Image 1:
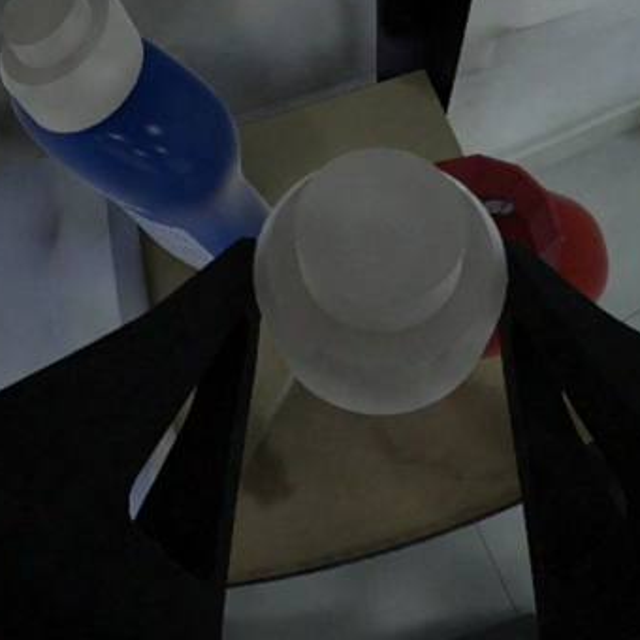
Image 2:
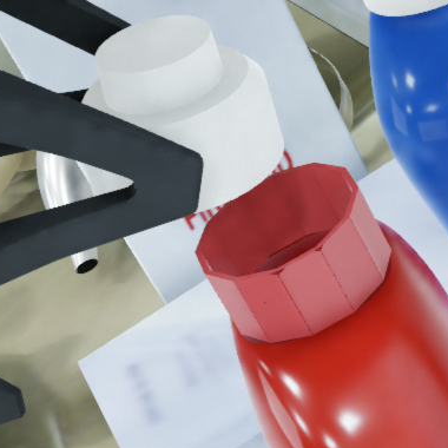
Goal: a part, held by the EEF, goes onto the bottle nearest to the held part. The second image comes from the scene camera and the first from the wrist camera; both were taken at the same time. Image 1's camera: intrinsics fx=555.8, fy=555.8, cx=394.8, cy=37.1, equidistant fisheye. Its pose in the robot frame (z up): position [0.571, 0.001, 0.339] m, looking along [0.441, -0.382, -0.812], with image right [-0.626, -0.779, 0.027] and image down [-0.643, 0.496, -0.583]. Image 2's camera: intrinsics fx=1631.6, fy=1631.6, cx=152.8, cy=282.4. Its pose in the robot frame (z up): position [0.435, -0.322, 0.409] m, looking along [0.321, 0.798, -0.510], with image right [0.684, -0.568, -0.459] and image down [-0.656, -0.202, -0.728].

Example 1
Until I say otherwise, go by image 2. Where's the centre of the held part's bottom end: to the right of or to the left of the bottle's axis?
Left
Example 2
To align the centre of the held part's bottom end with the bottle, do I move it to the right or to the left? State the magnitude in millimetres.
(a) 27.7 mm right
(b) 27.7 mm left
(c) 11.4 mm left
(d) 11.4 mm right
d
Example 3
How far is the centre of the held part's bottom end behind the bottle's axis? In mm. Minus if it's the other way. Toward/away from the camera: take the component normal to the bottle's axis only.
25.3
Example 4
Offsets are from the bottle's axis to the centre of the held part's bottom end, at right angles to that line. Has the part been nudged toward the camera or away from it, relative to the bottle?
Away from it
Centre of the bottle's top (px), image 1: x=478, y=234
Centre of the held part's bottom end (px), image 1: x=380, y=300
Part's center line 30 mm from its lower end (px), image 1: x=379, y=230
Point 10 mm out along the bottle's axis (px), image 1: x=486, y=222
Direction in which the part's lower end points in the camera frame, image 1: [-0.02, 0.75, 0.67]
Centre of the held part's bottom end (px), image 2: x=187, y=165
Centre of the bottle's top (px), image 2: x=275, y=219
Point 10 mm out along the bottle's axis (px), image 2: x=256, y=186
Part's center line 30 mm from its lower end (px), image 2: x=155, y=55
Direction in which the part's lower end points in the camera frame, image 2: [0.25, 0.80, 0.55]
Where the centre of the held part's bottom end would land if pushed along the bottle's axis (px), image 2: x=206, y=197
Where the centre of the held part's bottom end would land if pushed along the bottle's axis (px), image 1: x=379, y=307
